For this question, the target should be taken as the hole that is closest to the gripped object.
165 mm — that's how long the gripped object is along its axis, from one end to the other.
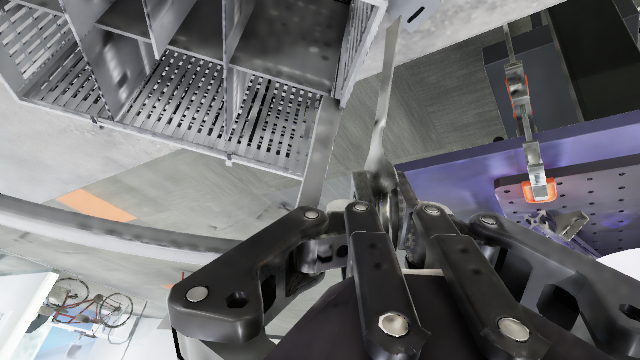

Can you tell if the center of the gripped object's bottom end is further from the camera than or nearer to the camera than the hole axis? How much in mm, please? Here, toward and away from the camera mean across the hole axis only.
Nearer, 4.6 mm

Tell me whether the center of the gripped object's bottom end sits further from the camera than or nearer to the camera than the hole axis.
Nearer

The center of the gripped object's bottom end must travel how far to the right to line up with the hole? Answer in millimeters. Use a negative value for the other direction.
14.1

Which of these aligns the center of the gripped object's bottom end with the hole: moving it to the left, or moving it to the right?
Right

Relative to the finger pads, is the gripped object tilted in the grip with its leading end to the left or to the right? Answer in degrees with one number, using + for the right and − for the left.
7

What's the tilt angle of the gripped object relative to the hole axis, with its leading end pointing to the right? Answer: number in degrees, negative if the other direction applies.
-1

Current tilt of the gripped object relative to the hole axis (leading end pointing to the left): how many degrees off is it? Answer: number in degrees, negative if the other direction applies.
1

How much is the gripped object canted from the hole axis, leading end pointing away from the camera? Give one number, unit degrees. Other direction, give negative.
-1

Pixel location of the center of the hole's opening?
[415, 14]

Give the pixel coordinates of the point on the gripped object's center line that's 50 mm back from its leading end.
[390, 73]

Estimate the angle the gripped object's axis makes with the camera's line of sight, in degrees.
33 degrees

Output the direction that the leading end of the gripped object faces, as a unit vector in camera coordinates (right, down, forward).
[0.16, -0.84, 0.52]

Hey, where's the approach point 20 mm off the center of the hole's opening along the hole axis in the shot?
[415, 32]

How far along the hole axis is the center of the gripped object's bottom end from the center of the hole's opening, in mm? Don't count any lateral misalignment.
15.9 mm

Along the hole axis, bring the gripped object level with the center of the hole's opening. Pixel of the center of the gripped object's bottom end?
[395, 9]

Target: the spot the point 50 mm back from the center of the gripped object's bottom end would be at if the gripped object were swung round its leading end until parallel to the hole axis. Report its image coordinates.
[389, 71]

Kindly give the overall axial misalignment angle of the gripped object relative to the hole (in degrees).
2 degrees

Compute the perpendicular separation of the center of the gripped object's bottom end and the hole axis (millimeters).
14.8 mm
